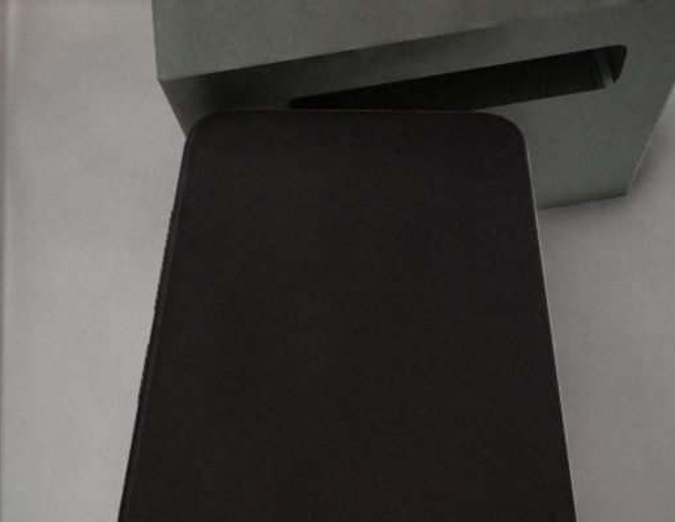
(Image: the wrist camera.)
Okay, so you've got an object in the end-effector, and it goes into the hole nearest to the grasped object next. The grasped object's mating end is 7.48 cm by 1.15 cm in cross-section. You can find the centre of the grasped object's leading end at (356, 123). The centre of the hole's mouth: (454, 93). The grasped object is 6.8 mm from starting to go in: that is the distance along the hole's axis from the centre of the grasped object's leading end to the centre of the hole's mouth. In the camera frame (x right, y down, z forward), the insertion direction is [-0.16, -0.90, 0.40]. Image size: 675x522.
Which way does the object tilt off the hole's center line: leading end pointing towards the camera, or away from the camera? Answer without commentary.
away
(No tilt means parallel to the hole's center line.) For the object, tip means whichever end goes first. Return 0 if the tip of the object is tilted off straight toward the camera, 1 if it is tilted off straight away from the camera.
1
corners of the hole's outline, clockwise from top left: (278, 101), (630, 42), (616, 86), (289, 141)
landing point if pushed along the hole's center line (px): (351, 98)
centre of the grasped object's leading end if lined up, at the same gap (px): (459, 117)
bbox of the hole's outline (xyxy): [278, 42, 630, 141]
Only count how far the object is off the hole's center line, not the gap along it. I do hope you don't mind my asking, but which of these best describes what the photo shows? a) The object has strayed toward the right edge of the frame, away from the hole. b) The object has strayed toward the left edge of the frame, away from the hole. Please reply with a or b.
b
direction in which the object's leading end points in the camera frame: [-0.01, -0.80, 0.59]
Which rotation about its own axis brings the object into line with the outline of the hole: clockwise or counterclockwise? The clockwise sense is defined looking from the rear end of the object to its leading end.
counterclockwise
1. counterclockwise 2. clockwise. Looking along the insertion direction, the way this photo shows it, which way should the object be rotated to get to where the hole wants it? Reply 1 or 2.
1
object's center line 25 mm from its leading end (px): (354, 208)
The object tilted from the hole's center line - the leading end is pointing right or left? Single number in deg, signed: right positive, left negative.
7
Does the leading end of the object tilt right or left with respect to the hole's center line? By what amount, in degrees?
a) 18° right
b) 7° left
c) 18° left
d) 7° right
d
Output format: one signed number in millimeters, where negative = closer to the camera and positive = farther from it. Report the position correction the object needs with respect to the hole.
7.2
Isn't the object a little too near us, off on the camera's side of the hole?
Yes
